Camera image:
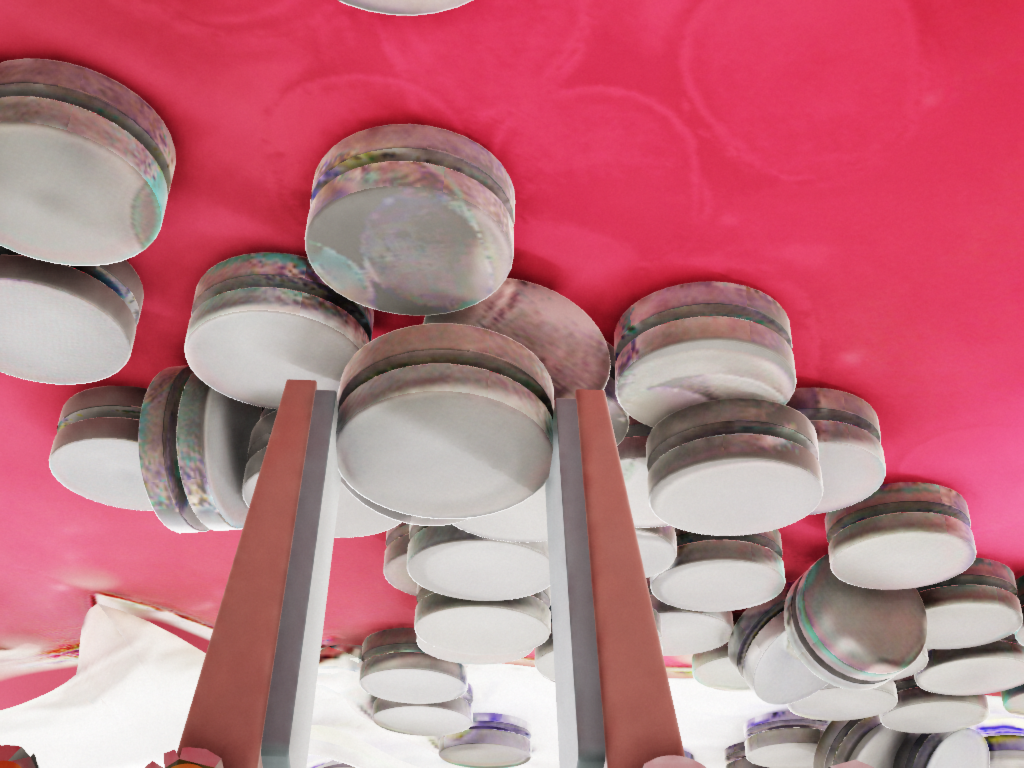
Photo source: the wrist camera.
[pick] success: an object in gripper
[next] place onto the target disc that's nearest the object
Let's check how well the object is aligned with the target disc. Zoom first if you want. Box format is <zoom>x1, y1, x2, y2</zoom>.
<zoom>230, 100, 700, 570</zoom>
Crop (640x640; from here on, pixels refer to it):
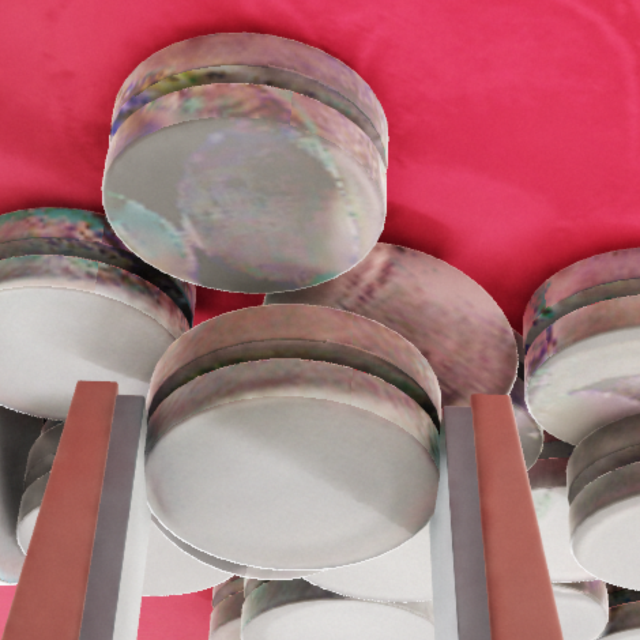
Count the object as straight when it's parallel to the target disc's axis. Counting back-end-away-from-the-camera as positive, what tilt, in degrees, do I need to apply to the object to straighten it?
7 degrees
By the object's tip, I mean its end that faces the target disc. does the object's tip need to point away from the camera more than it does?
no
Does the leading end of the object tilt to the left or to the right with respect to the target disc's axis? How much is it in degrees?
0 degrees
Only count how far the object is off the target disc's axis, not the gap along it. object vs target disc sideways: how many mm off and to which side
8 mm, right
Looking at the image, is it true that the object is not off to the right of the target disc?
No
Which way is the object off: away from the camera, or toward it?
away
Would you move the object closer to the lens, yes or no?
Yes
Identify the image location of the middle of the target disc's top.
x=244, y=212
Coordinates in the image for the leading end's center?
x=296, y=398
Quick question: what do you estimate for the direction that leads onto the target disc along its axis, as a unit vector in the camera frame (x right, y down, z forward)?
[0.03, -0.84, 0.54]
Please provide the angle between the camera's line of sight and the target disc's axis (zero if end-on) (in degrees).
52
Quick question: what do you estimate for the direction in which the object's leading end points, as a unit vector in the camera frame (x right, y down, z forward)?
[0.00, -0.78, 0.63]
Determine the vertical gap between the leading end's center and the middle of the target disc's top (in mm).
20
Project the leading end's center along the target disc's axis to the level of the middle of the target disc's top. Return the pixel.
x=305, y=255
